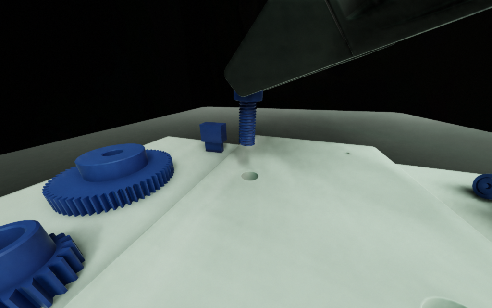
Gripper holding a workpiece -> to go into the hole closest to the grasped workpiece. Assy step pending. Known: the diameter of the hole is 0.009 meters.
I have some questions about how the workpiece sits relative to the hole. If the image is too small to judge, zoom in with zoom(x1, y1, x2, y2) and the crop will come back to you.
zoom(170, 70, 300, 200)
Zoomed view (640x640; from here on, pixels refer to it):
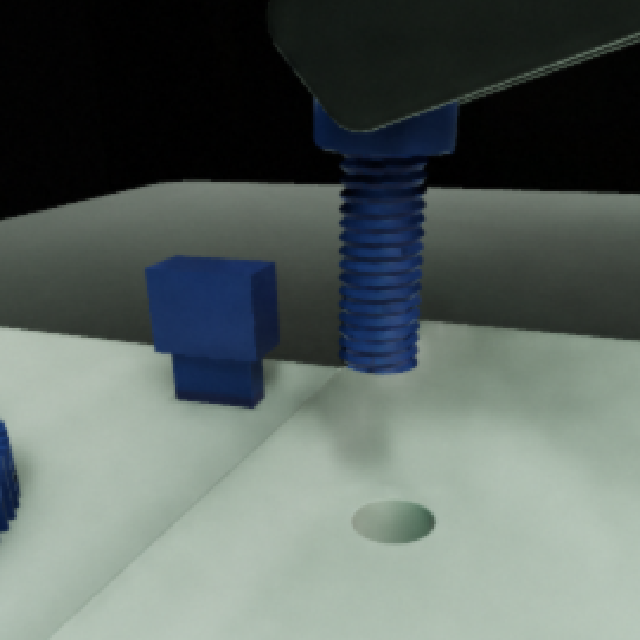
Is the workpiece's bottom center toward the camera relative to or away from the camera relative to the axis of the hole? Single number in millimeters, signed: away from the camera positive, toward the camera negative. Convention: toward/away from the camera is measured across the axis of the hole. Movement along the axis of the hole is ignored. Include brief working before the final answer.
Bottom at [377, 360], hole at [393, 519]
Gap along the axis ≈ 18.7 mm
Pushed straight in, it lands at [377, 521]
Its miss has a component of 2.3 px toward the camera
Scale that way ≈ 4.87 px/mm
Offset = 2.3 / 4.87 = 0.5 mm
So: -0.5
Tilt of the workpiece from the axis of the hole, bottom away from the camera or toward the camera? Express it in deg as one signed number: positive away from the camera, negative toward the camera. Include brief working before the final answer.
If it were straight, the workpiece would be seen about 70° from end-on
It's seen about 70° from end-on
Its tail end leans 70 - 70 = 0°
So: 0
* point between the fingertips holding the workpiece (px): [320, 99]
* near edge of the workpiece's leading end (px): [377, 375]
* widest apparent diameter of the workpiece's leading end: 80 px
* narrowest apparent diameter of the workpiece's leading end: 27 px
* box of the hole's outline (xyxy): [352, 498, 434, 542]
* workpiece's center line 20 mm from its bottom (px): [384, 148]
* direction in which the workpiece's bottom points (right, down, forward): [-0.03, 0.91, 0.41]
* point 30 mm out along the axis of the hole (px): [396, 245]
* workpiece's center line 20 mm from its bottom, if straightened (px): [378, 147]
